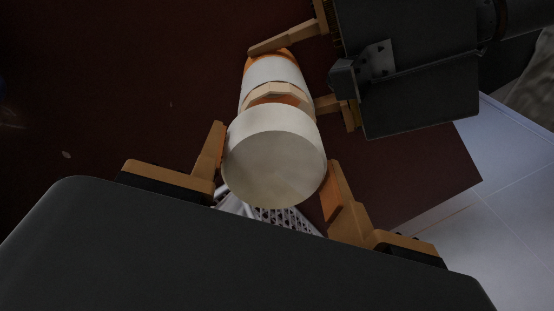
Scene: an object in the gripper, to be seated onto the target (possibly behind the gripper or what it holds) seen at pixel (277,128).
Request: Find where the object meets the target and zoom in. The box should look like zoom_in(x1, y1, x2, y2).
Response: zoom_in(160, 50, 360, 250)
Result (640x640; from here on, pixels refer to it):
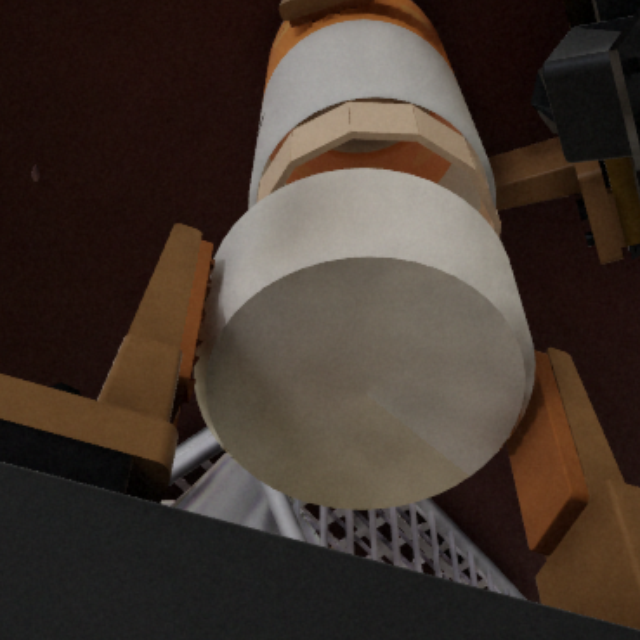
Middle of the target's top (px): x=377, y=249
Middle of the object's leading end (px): x=361, y=308
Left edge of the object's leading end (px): x=207, y=321
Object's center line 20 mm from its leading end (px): x=365, y=381
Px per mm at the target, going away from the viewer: 4.7
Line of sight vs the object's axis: 34°
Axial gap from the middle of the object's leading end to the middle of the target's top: 28.3 mm
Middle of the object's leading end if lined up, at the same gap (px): x=385, y=321
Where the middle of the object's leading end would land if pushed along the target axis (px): x=356, y=237

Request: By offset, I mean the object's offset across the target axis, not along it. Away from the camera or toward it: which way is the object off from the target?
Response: toward

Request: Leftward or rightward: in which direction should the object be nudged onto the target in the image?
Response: Rightward

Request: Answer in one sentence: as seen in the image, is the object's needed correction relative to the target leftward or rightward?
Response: Its needed correction is rightward.

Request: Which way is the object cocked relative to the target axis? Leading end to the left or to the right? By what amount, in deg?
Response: Right, 1°
